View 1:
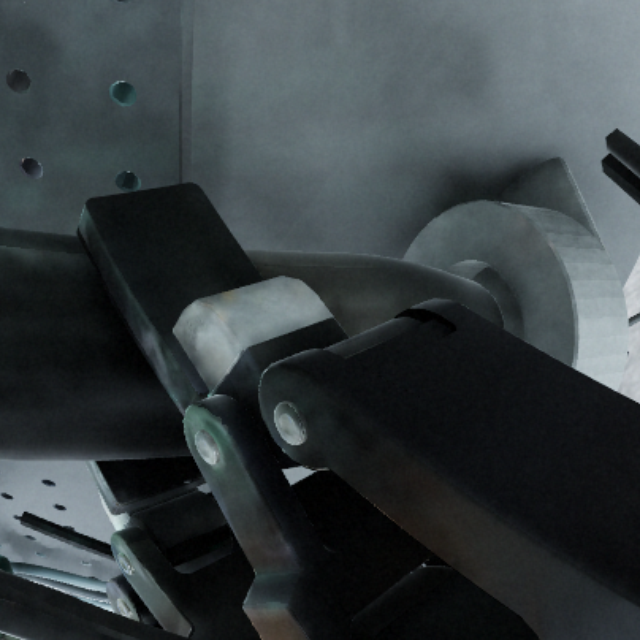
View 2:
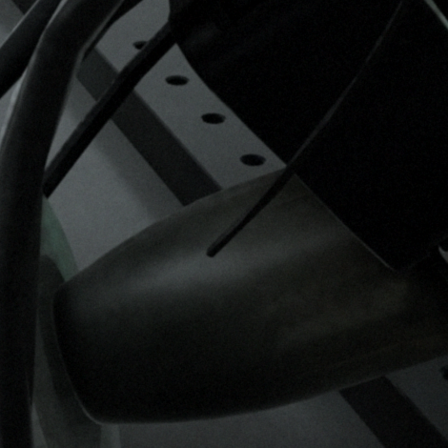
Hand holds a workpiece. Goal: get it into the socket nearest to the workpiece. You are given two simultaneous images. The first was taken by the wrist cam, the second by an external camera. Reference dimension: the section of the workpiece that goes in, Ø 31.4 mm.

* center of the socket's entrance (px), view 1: (466, 335)
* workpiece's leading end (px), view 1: (470, 332)
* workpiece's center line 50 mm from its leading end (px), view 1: (284, 347)
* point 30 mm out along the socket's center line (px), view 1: (364, 335)
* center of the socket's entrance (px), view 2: (69, 356)
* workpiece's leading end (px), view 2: (73, 358)
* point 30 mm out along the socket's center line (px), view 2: (233, 314)
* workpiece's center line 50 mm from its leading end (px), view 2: (346, 267)
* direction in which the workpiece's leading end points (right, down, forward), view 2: [-0.94, 0.32, 0.11]
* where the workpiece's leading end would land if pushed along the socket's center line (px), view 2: (66, 359)
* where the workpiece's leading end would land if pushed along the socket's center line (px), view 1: (474, 332)
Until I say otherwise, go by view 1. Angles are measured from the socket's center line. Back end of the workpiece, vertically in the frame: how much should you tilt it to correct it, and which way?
4°, up
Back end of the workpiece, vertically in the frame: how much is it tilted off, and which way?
4°, down
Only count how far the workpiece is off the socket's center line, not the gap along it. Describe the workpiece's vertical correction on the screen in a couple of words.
Move it down
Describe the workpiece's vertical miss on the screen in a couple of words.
Too far up
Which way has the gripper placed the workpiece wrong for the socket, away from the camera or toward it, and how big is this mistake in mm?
Toward the camera, 2.5 mm.
